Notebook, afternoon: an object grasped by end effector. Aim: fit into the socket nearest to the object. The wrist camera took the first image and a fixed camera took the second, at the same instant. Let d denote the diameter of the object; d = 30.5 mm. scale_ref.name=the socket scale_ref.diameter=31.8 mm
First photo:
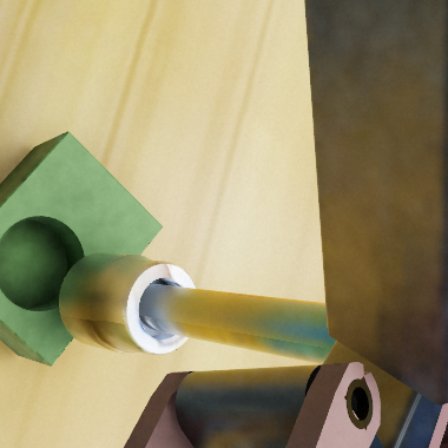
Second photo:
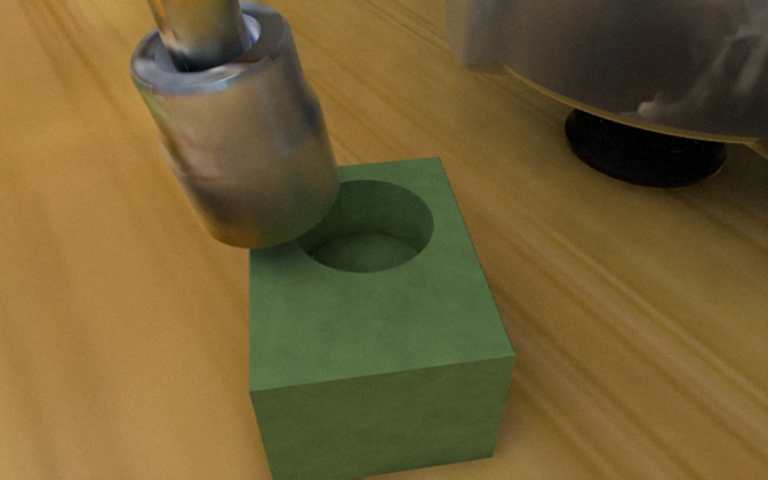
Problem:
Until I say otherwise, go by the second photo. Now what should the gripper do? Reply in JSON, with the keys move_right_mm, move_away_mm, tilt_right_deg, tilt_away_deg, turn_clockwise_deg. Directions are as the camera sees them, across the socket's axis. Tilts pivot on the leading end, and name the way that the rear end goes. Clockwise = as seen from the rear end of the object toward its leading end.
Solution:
{"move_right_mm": 19.8, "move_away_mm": 2.1, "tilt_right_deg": 9, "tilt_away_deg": 5, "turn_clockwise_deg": 0}
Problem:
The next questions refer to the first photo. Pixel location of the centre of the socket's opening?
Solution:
(40,263)
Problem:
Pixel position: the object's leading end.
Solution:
(98,299)
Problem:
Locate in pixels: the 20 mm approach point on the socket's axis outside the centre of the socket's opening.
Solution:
(60,262)
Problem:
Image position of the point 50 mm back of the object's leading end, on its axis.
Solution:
(194,312)
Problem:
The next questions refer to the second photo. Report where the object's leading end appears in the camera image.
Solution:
(269,194)
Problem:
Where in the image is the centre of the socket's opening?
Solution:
(363,222)
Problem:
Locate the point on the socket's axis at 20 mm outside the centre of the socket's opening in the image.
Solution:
(361,149)
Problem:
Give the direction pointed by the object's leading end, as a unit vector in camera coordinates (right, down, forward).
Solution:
[0.15, 0.65, 0.74]
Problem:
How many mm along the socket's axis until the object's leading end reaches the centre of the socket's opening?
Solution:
12.1 mm
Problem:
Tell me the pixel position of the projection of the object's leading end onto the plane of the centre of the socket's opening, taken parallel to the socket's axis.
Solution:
(276,237)
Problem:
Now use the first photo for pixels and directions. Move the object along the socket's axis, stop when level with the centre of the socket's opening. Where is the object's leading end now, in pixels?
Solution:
(85,298)
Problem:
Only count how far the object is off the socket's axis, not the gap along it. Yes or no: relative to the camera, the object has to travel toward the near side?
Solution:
Yes
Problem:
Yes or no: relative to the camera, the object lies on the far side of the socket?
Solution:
Yes
